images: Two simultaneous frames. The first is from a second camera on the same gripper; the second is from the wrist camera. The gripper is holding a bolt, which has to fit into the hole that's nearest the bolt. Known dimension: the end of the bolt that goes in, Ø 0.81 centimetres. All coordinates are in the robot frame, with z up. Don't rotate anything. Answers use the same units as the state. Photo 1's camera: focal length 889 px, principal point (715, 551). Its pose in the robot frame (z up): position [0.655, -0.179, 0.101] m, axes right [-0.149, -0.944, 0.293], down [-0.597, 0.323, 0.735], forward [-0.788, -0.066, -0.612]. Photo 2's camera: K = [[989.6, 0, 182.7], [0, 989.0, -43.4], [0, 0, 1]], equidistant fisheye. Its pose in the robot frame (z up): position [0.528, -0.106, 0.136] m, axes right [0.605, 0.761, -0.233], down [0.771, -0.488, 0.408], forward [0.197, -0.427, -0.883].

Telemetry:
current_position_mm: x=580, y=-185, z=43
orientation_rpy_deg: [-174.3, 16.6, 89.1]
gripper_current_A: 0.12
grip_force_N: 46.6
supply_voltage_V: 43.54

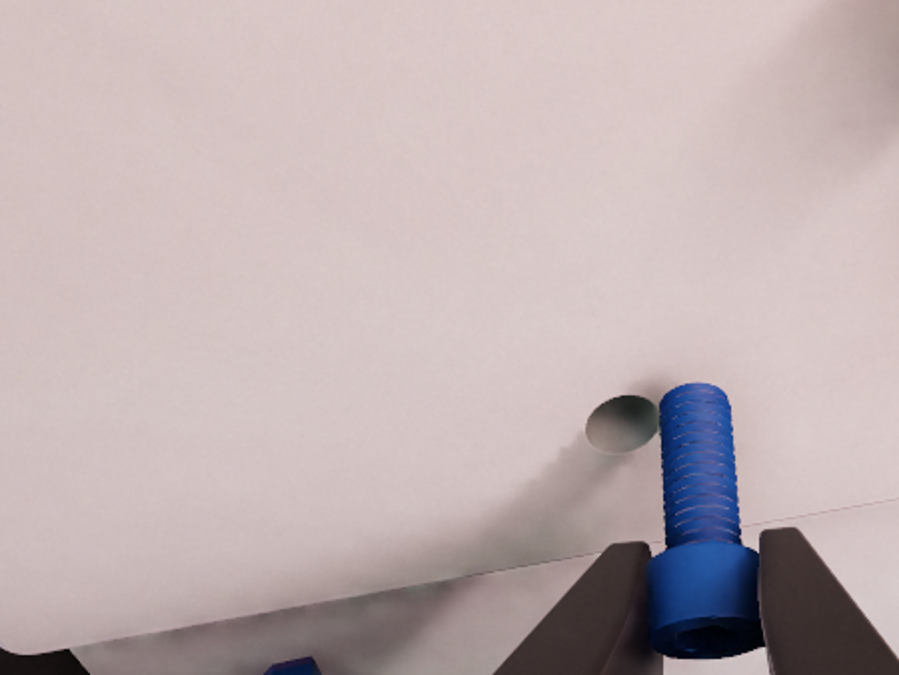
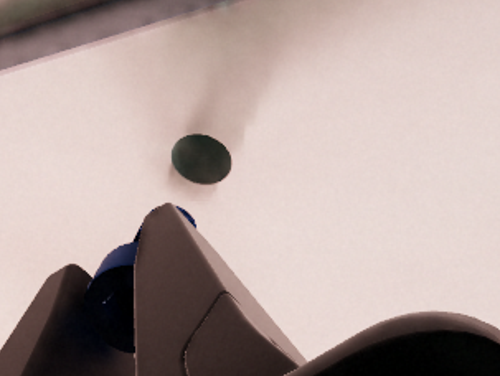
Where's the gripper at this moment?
x=580, y=-185, z=43

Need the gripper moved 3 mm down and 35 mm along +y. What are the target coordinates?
x=580, y=-150, z=40

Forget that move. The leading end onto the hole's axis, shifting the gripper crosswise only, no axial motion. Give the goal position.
x=575, y=-177, z=43
